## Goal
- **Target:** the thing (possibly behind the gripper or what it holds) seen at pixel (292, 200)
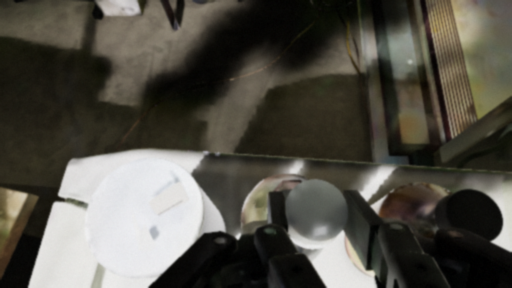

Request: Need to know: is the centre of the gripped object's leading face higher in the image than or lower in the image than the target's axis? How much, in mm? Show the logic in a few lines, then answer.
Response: Leading end at (310, 218), target at (292, 200)
Gap along the axis ≈ 7.3 mm
Pushed straight on, it lands at (309, 220)
Its miss has a component of 20.1 px toward the bottom of the picture
Scale that way ≈ 1.83 px/mm
Offset = 20.1 / 1.83 = 11.0 mm
=> Lower, 11.0 mm
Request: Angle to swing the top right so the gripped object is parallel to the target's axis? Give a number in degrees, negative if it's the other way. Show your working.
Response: Leading end at (310, 218)
20 mm back along its center line: (317, 208)
If it were straight, that would be at (316, 211)
The difference has a component of 2.1 px right
At about 2.15 px/mm, that's 2.1 / 2.15 = 1.0 mm
Its top leans asin(1.0 / 20) = 3° that way, so its leading end points left
=> -3
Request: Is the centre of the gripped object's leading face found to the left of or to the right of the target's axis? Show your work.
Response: Leading end at (310, 218), target at (292, 200)
Gap along the axis ≈ 7.3 mm
Pushed straight on, it lands at (309, 220)
Its miss has a component of 15.2 px right
Scale that way ≈ 1.83 px/mm
Offset = 15.2 / 1.83 = 8.3 mm
=> Right
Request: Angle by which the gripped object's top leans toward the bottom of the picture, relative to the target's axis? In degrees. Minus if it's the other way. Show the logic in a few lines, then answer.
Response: Leading end at (310, 218)
20 mm back along its center line: (317, 208)
If it were straight, that would be at (316, 211)
The difference has a component of 3.2 px toward the top of the picture
At about 2.16 px/mm, that's 3.2 / 2.16 = 1.5 mm
Its top leans asin(1.5 / 20) = 4° that way, so its leading end points toward the bottom of the picture
=> -4
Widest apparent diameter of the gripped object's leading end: 61 px
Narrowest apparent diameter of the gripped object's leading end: 56 px
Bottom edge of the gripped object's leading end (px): (312, 249)
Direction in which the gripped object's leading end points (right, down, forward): [-0.02, 0.43, 0.90]
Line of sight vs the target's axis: 12 degrees
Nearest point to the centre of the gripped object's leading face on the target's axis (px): (293, 197)
